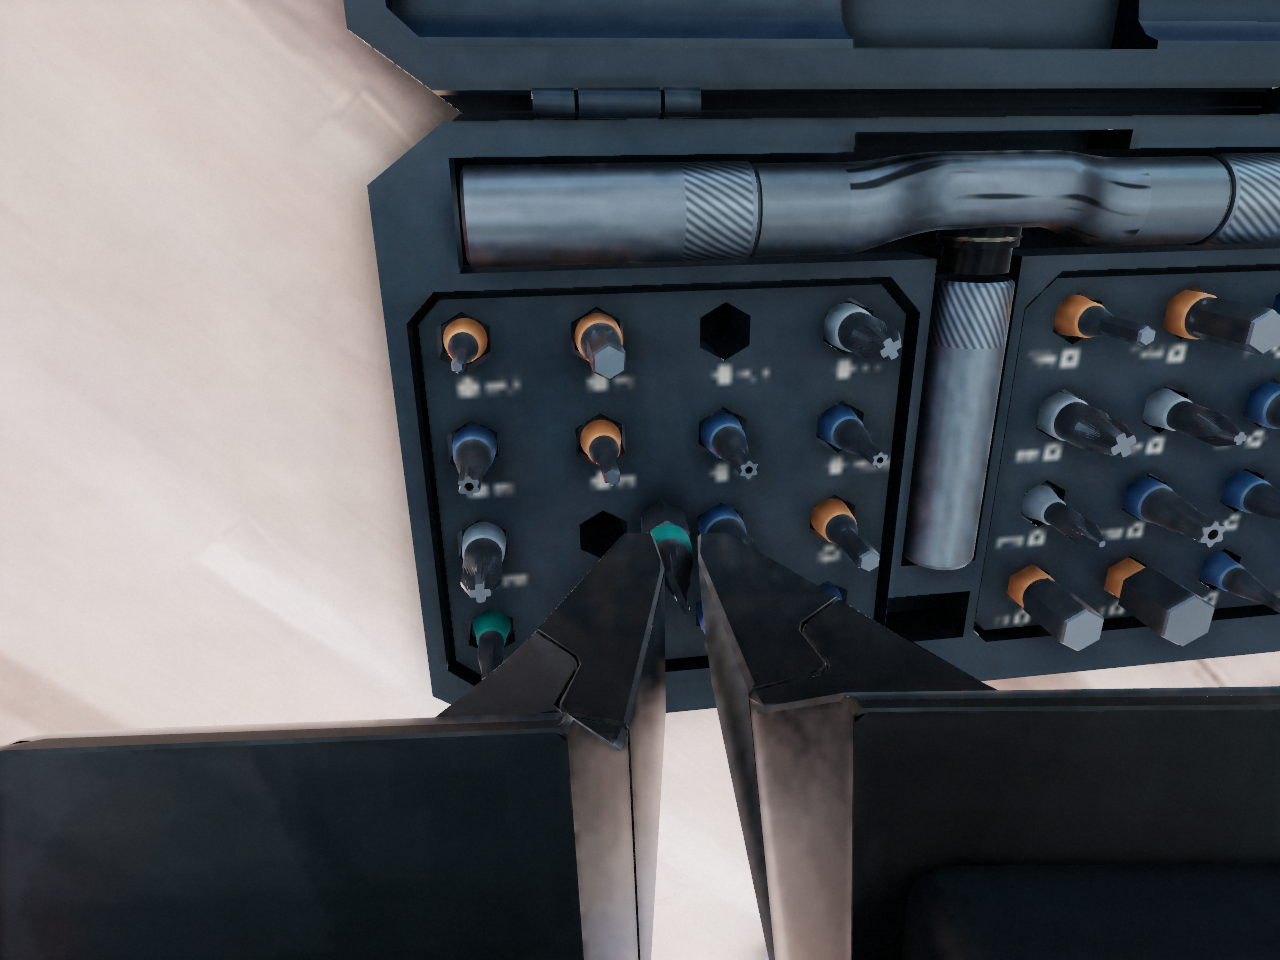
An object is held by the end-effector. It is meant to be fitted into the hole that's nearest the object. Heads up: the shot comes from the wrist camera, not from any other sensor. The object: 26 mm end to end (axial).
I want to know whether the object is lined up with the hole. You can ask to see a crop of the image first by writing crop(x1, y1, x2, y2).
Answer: crop(510, 410, 790, 690)
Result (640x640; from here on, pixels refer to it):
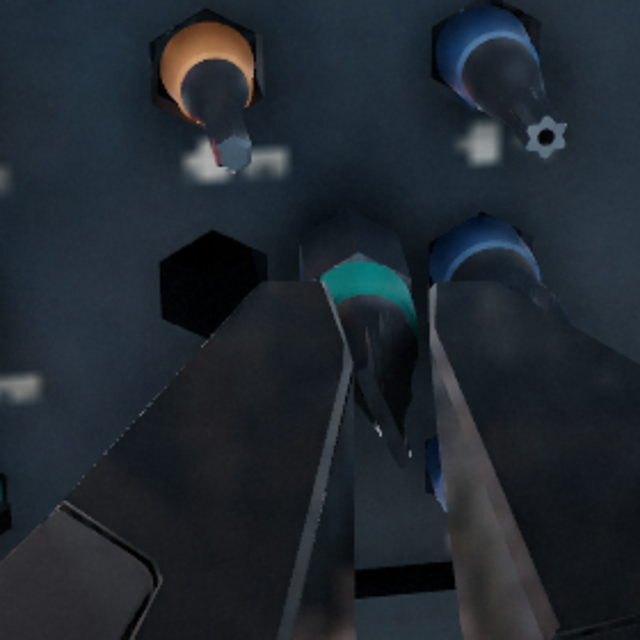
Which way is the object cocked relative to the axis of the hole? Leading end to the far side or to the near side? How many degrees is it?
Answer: 7° to the far side
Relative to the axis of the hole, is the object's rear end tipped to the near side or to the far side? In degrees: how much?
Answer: 7° to the near side
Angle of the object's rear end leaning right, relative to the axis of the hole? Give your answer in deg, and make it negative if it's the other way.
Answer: -3
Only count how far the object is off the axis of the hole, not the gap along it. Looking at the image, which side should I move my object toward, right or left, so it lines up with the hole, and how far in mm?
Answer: Left, 9 mm
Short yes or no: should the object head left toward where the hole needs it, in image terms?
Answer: Yes
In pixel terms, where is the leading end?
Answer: (347, 259)
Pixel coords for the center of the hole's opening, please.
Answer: (214, 286)
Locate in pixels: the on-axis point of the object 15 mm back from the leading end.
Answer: (367, 343)
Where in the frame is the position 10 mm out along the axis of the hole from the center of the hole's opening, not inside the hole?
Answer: (230, 356)
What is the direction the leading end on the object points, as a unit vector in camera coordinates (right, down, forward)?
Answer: [-0.05, -0.27, 0.96]
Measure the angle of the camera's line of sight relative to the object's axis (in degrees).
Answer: 19
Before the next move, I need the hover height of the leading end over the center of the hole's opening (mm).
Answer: 2
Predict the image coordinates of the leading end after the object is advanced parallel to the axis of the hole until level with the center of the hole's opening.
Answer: (343, 249)
